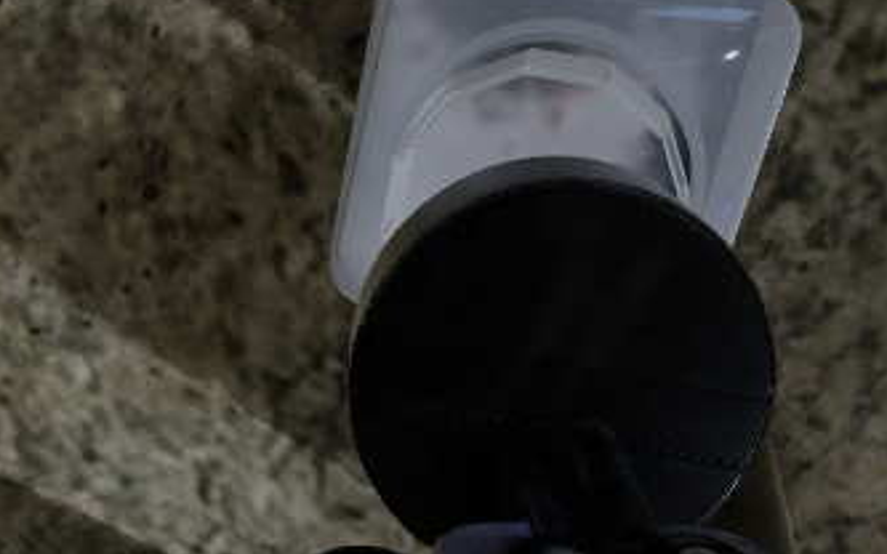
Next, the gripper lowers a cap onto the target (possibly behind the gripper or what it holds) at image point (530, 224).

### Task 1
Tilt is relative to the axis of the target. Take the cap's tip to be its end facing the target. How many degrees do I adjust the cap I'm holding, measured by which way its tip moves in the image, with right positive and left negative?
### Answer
9°
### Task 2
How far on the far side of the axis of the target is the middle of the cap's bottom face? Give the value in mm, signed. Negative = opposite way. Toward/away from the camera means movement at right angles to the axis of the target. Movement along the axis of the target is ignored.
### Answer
9.8
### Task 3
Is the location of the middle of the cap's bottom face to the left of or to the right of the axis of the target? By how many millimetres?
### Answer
Right, 5.3 mm
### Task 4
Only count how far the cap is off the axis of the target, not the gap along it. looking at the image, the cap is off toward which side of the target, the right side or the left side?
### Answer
the right side
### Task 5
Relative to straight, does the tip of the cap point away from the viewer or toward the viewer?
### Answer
away
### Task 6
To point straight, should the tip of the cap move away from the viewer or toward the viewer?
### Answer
toward
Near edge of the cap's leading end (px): (579, 155)
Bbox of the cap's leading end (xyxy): [351, 155, 736, 523]
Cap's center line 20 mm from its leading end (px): (557, 394)
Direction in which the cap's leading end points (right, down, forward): [0.08, -0.40, 0.91]
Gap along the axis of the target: 28.8 mm
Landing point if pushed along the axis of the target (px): (551, 287)
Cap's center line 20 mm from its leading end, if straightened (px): (531, 404)
